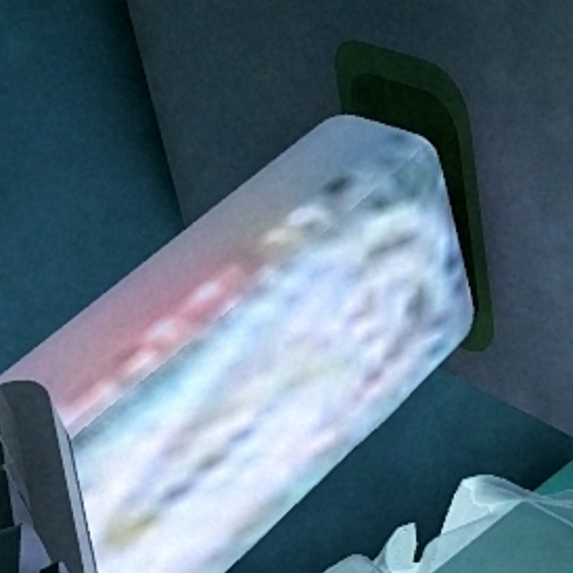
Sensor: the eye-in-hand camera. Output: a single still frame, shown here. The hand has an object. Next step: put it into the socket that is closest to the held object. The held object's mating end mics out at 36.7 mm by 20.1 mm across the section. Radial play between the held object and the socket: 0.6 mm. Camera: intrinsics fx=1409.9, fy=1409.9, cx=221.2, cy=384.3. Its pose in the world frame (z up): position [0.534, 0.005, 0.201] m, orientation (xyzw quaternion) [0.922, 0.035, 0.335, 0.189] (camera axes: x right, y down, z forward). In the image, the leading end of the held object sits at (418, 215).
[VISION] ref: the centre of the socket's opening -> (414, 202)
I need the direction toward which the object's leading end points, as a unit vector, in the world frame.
[0.81, 0.58, -0.07]
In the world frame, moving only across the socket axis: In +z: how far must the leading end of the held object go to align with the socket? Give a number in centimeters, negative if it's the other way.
-0.6
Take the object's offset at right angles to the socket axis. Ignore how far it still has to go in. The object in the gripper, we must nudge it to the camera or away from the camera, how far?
Away from the camera, 6 mm.
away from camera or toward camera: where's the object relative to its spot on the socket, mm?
toward camera, 6 mm
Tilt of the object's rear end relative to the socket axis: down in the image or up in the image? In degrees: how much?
down, 8°
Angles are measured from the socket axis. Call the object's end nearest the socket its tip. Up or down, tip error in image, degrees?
Up 8°
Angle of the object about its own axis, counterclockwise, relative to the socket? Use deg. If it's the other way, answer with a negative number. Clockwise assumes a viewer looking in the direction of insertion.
-1
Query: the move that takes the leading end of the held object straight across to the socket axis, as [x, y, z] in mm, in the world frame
[1.0, -1.9, -5.7]
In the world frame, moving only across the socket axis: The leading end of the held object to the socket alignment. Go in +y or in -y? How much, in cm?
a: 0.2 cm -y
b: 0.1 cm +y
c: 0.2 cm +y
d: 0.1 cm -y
a
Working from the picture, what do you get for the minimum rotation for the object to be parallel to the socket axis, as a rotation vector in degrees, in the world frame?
[2, -3, -7]
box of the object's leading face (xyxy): [356, 112, 479, 310]
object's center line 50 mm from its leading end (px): (157, 443)
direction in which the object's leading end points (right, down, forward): [0.70, -0.61, 0.37]
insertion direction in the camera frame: [0.77, -0.50, 0.40]
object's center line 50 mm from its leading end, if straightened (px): (128, 398)
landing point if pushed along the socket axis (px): (441, 200)
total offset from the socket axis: 0.6 cm
